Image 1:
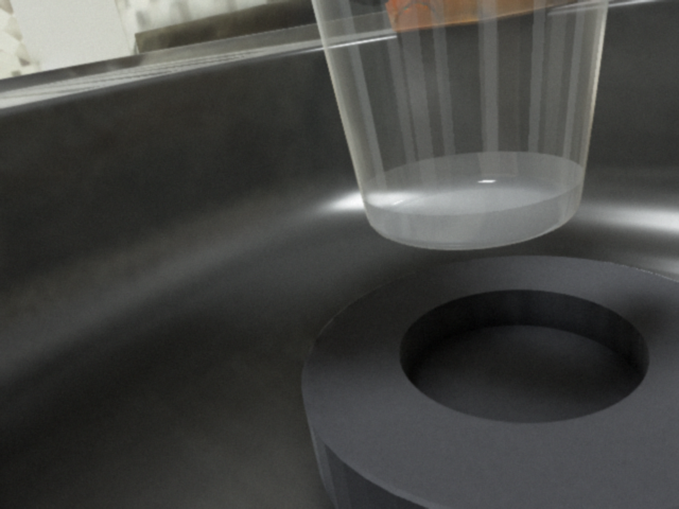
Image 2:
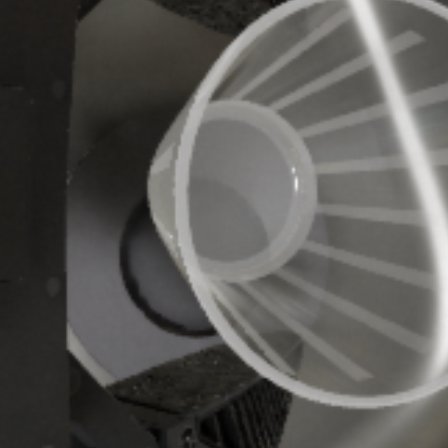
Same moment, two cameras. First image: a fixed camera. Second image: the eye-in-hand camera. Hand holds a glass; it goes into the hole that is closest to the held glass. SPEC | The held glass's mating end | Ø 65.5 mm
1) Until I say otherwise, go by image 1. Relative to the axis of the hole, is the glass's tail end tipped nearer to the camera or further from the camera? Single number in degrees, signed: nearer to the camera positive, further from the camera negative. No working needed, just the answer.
-1
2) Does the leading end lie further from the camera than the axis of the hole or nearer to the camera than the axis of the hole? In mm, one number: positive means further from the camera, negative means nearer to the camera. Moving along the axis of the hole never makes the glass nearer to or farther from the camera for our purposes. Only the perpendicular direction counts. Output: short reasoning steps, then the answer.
Image 1: leading end at [469, 215], hole at [516, 344]
Image 2: leading end at [227, 190], hole at [196, 258]
Let g be the gap along the axis, d the offset away from image 1's camera, and s the offset to the right in image 1
s ≈ -10.8 mm
In image 1 it looks 39.5 mm out along the axis: 0.84 g + 0.54 d + 0.02 s = 39.5
In image 2 it looks -28.0 mm across the axis (down is positive): -0.99 d + 0.11 s = -28.0
Solving: g = 29.9 mm, d = 27.1 mm
Answer: 27.1
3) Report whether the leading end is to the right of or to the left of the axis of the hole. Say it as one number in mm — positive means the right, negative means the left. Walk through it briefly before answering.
Leading end at [469, 215], hole at [516, 344]
Gap along the axis ≈ 29.9 mm
Pushed straight in, it lands at [476, 300]
Its miss has a component of 36.4 px to the left
Scale that way ≈ 3.38 px/mm
Offset = 36.4 / 3.38 = 10.8 mm
Answer: -10.8
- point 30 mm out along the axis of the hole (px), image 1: [511, 246]
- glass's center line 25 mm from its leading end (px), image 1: [464, 134]
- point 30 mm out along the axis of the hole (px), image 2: [212, 266]
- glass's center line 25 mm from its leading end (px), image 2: [246, 191]
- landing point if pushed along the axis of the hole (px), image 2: [210, 189]
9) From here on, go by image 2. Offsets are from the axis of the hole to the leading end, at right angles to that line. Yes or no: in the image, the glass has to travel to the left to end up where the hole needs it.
Yes
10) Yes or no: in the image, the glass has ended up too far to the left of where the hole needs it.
No
